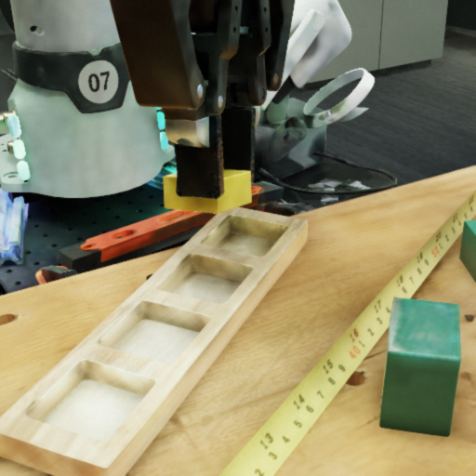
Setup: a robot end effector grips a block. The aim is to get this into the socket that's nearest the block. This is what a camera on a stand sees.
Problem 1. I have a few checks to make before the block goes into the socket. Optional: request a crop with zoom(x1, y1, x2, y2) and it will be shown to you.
zoom(100, 140, 280, 320)
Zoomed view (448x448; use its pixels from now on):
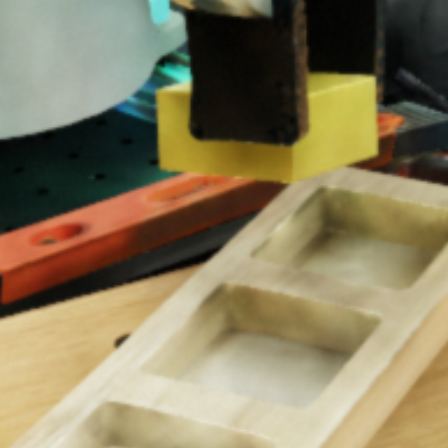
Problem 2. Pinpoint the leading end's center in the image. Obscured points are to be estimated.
[269, 163]
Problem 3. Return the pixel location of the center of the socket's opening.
[262, 342]
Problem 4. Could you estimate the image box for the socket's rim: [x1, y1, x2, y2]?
[132, 282, 387, 410]
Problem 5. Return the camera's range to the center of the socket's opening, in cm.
37.8 cm
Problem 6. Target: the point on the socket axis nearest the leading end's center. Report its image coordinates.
[254, 165]
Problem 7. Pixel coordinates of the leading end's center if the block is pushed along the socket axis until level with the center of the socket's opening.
[277, 339]
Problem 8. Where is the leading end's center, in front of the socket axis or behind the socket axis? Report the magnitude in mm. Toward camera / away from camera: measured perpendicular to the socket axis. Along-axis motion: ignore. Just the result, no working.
0.8 mm behind
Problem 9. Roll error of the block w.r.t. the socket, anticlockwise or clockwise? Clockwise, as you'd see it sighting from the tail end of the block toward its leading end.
Clockwise
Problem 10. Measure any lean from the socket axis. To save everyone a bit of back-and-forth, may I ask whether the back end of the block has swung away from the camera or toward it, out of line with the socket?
Away
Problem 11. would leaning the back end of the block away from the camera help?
no
